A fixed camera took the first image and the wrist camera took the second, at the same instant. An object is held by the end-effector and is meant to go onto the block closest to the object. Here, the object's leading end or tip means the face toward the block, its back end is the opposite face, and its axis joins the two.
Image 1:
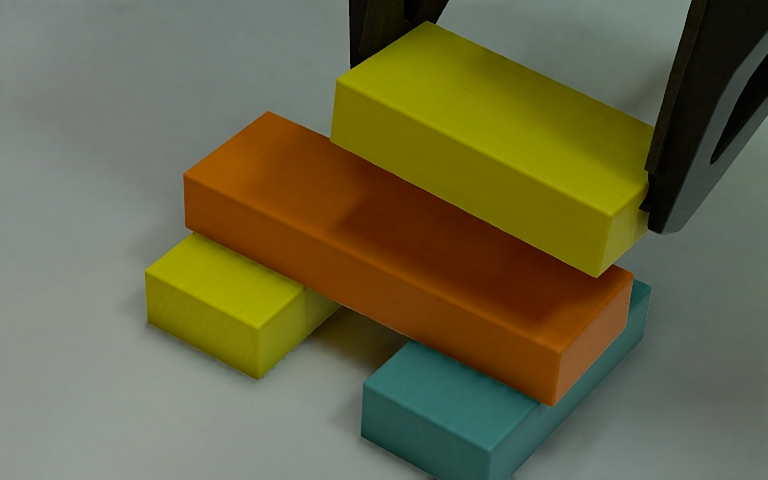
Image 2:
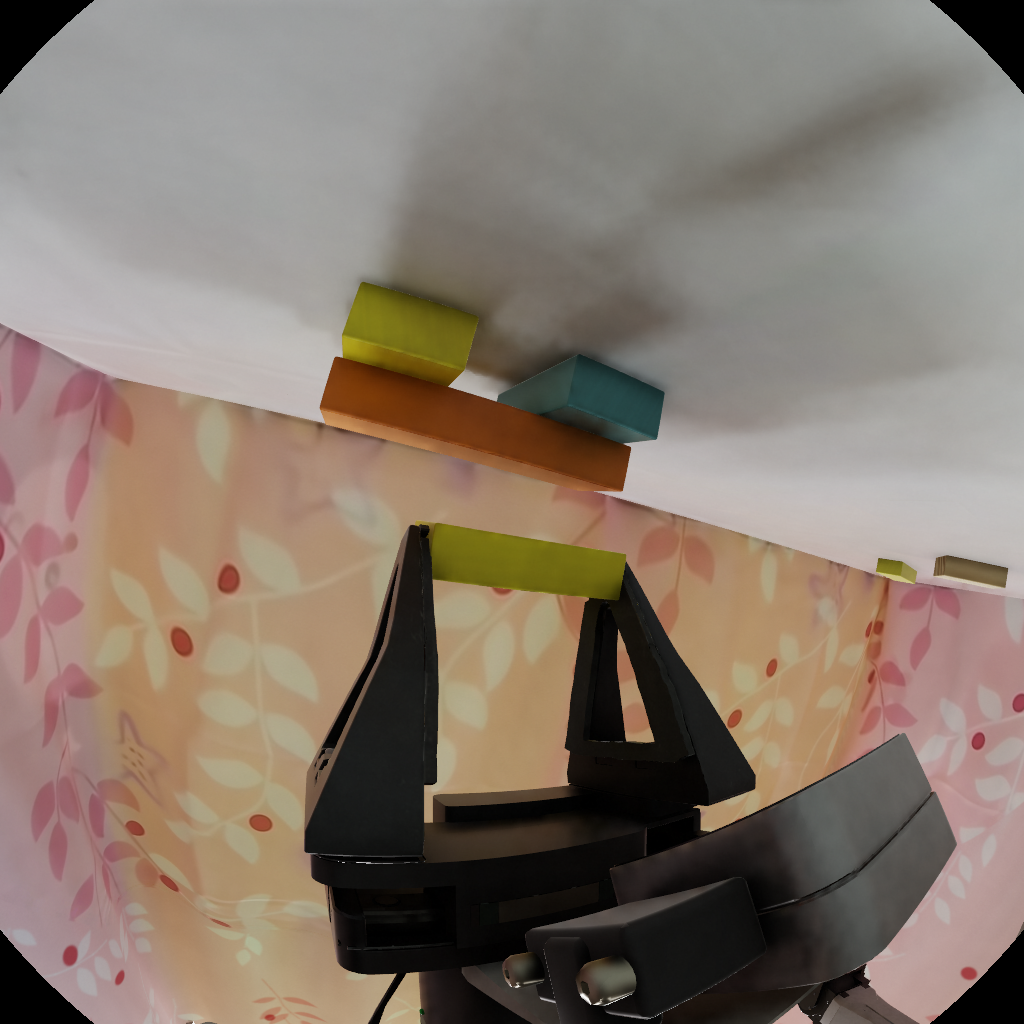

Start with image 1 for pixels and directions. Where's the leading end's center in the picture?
(501, 174)

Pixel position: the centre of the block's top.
(402, 221)

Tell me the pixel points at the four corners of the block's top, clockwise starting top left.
(181, 174), (269, 108), (635, 271), (558, 353)

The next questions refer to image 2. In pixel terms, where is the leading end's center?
(520, 537)

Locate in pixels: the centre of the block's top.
(471, 456)

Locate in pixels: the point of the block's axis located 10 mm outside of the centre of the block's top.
(463, 489)

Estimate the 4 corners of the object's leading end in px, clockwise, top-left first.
(415, 519), (435, 522), (627, 554), (578, 547)

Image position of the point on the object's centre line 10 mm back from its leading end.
(514, 569)

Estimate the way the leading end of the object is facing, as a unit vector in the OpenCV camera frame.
[0.16, -0.99, 0.06]

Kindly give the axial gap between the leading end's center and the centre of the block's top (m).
0.0199

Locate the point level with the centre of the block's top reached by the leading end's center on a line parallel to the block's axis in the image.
(534, 472)

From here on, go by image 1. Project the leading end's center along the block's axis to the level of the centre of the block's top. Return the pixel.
(493, 256)

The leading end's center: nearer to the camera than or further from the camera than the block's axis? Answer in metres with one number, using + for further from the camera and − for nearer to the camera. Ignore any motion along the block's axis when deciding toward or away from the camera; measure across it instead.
-0.0086

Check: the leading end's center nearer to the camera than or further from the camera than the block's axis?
Nearer

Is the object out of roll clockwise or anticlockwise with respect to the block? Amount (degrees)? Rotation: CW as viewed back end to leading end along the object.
1° clockwise

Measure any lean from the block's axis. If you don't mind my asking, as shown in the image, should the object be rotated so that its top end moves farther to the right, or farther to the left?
Its top end should move 4° farther to the left.

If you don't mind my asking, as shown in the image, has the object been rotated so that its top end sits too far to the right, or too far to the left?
Its top end sits 4° too far to the right.

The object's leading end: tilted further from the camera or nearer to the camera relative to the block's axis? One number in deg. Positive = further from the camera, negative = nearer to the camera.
-1

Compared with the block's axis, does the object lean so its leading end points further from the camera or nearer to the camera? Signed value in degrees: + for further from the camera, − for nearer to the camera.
-1

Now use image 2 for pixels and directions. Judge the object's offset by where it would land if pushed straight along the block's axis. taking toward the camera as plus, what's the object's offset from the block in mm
-4.5 mm
